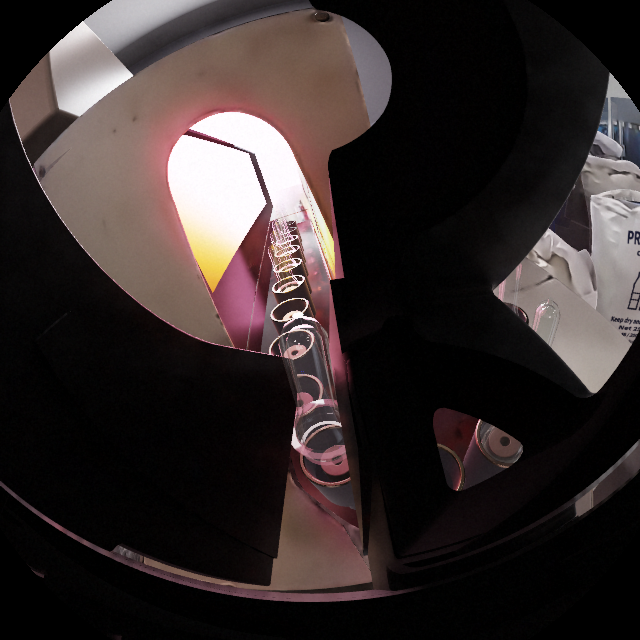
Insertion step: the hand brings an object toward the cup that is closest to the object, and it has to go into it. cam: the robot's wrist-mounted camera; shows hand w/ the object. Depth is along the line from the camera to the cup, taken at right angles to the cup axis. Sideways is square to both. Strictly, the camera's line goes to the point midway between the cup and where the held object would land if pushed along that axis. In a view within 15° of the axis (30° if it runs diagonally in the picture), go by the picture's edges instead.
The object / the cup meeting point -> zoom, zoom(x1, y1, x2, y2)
zoom(170, 310, 430, 570)
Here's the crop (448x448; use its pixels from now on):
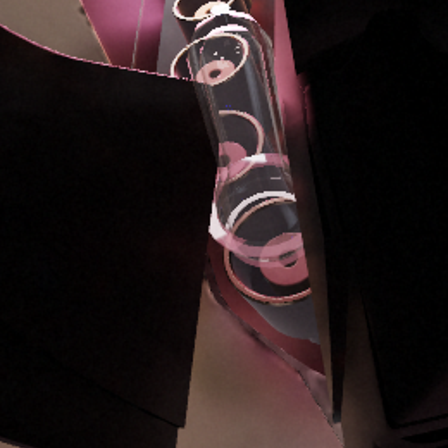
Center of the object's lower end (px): [270, 227]
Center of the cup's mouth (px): [281, 247]
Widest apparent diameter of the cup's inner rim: 109 px
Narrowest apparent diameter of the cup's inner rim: 92 px
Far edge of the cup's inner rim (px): [260, 208]
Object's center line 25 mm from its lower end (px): [257, 173]
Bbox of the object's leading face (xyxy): [225, 190, 317, 268]
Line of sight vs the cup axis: 29 degrees
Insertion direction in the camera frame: [0.27, 0.79, 0.55]
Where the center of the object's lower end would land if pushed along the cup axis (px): [286, 255]
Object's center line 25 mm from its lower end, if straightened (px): [243, 178]

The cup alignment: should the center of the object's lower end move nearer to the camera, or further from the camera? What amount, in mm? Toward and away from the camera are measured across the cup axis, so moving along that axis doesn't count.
3.6 mm further

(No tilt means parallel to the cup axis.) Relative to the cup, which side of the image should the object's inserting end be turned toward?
Right

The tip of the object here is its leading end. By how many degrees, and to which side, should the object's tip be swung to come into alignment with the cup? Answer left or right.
8 degrees, right
